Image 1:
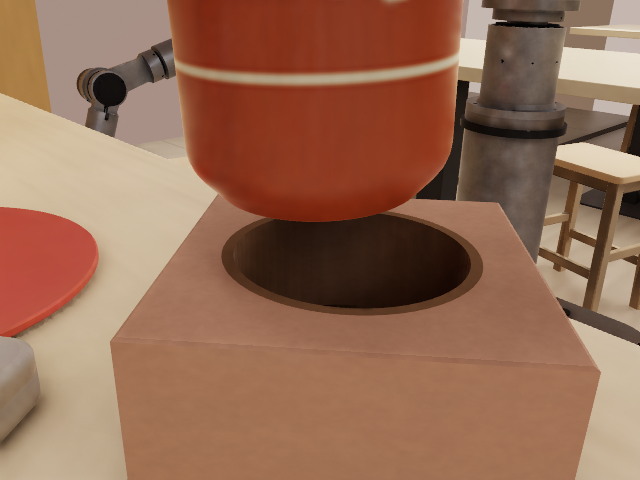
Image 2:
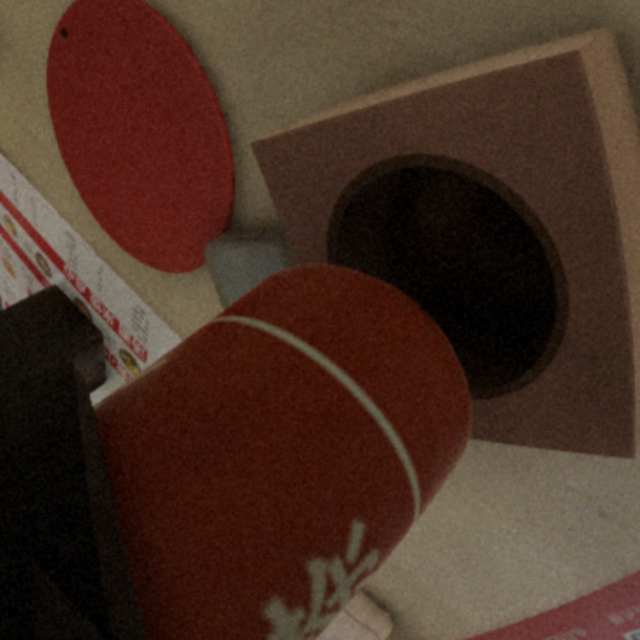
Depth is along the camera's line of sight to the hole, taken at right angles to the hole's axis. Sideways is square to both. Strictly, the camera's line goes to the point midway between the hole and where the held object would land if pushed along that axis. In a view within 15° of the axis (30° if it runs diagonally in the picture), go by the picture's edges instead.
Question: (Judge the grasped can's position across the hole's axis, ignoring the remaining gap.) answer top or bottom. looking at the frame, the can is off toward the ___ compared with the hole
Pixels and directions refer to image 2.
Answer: bottom

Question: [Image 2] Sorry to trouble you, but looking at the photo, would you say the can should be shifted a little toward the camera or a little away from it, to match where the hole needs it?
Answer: toward

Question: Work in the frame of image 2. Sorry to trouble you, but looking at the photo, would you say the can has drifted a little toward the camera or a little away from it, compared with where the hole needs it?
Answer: away

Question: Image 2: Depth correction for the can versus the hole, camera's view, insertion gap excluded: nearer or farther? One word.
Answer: nearer

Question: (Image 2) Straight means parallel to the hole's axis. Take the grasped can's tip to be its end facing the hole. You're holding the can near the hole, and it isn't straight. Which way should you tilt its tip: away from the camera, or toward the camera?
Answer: away

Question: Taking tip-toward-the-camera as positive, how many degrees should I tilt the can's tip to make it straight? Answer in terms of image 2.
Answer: -4 degrees
